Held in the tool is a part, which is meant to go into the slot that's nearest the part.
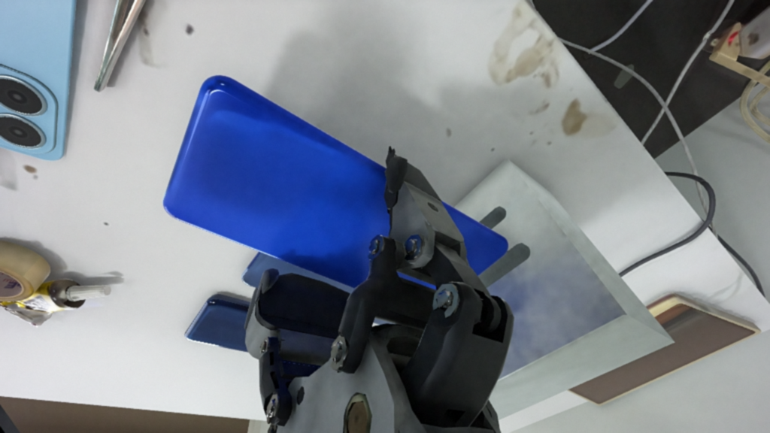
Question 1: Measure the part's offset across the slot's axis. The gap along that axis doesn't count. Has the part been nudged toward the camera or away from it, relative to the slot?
Away from it

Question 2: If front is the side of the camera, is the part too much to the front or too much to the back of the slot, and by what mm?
Too much to the back, 3.8 mm.

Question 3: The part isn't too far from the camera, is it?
Yes, it is.

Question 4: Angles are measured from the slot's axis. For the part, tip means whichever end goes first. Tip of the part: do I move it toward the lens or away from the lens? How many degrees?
Away from the lens, 6°

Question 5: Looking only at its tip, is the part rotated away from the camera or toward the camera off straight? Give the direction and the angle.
Toward the camera, 6°

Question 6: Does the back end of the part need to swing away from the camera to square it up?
No
